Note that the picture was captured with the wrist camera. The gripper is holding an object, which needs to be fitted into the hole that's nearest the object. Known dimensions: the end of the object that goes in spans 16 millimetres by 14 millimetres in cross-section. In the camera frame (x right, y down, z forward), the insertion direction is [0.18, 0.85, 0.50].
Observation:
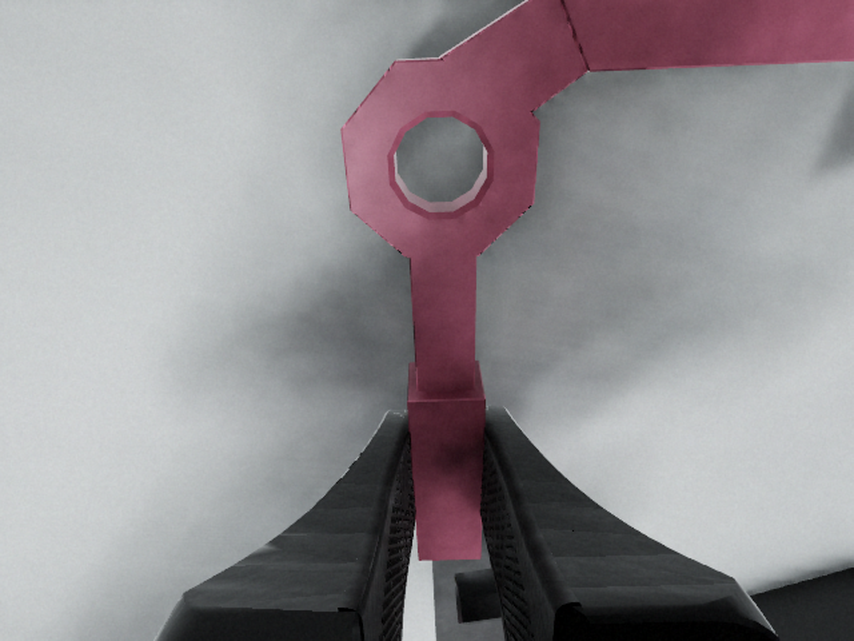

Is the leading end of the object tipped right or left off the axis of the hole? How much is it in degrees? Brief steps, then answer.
Leading end at (448, 536)
50 mm back along its center line: (445, 386)
If it were straight, that would be at (411, 391)
The difference has a component of 34.0 px right
At about 4.63 px/mm, that's 34.0 / 4.63 = 7.3 mm
Its tail end leans asin(7.3 / 50) = 8° that way, so its leading end points left
Answer: left, 8 deg
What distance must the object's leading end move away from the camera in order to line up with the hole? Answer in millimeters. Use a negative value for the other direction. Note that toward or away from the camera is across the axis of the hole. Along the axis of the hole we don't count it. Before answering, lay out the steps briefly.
Leading end at (448, 536), hole at (483, 593)
Gap along the axis ≈ 27.5 mm
Pushed straight in, it lands at (463, 594)
Its miss has a component of 4.0 px away from the camera
Scale that way ≈ 3.37 px/mm
Offset = 4.0 / 3.37 = 1.2 mm
Answer: -1.2
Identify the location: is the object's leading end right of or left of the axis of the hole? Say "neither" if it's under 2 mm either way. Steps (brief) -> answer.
Leading end at (448, 536), hole at (483, 593)
Gap along the axis ≈ 27.5 mm
Pushed straight in, it lands at (463, 594)
Its miss has a component of 20.2 px left
Scale that way ≈ 3.4 px/mm
Offset = 20.2 / 3.4 = 5.9 mm
Answer: left
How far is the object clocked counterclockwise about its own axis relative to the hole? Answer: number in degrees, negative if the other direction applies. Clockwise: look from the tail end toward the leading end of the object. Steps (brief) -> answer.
Across its leading end, its midline runs from (418, 537) to (478, 535)
Matched to the hole, that would run from (418, 538) to (478, 534)
So it's rolled about 2° clockwise
Answer: -2
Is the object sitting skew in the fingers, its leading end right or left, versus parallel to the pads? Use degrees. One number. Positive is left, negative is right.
0
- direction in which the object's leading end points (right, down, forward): [0.04, 0.87, 0.50]
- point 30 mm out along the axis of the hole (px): (469, 528)
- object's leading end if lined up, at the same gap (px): (471, 534)
